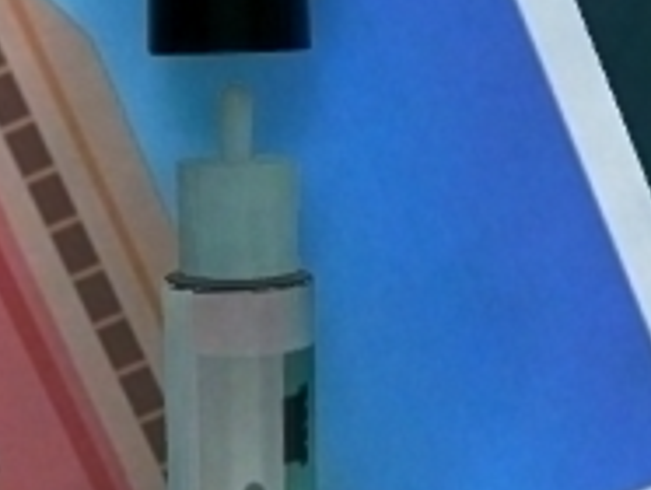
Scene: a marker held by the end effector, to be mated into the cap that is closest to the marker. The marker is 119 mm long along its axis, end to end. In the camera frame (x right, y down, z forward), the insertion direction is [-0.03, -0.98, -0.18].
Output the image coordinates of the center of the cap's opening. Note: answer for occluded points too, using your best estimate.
[229, 52]

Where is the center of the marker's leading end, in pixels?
[235, 82]

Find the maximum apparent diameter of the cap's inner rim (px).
139

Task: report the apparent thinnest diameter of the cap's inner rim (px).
3

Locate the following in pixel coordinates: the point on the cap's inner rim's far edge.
[230, 51]

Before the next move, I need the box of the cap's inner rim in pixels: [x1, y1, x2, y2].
[160, 49, 299, 55]

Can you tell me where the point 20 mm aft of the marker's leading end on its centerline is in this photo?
[238, 276]

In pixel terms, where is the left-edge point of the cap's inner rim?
[160, 54]

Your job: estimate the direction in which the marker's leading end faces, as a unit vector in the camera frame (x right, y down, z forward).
[-0.02, -0.98, -0.18]

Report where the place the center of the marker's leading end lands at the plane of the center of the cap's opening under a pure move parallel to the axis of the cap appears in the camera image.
[234, 51]

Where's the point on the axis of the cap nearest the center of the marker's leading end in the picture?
[230, 83]

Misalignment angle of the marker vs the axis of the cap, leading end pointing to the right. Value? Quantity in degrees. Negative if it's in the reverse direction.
1

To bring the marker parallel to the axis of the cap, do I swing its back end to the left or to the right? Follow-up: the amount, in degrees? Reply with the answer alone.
1° right
